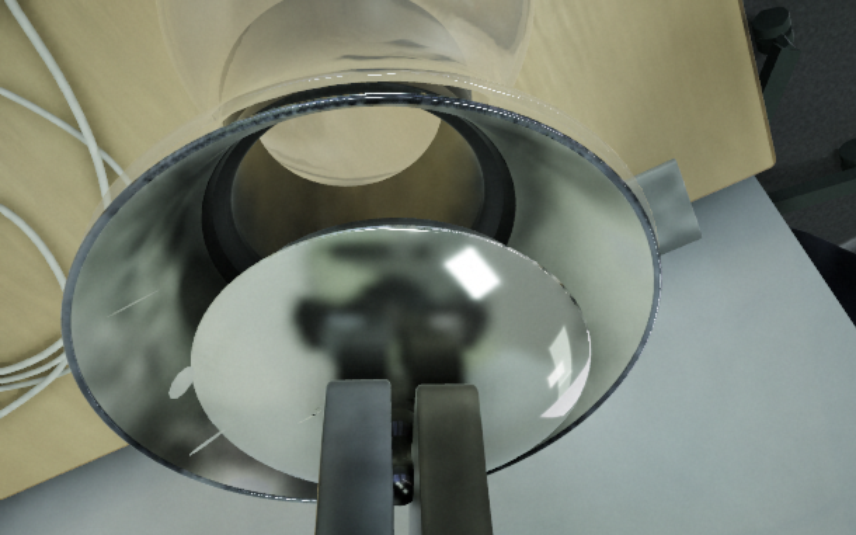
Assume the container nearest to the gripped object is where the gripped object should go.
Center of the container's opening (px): (381, 347)
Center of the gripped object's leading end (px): (394, 339)
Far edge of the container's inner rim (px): (399, 492)
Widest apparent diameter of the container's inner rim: 573 px
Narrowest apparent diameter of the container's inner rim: 386 px
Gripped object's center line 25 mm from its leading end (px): (400, 501)
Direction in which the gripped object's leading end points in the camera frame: [-0.08, -0.68, 0.73]
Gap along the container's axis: 2.3 mm
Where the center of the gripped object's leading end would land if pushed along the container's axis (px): (392, 326)

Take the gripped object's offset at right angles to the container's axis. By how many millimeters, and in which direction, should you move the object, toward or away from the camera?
4.0 mm away from the camera

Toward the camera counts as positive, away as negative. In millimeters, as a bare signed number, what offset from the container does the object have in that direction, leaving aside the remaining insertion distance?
4.0

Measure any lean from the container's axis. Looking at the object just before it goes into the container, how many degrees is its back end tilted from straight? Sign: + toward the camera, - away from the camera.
+2°

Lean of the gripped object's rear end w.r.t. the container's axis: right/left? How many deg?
Left, 4°

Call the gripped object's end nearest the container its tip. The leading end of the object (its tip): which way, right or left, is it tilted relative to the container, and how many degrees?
Right, 4°
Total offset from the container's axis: 4.4 mm
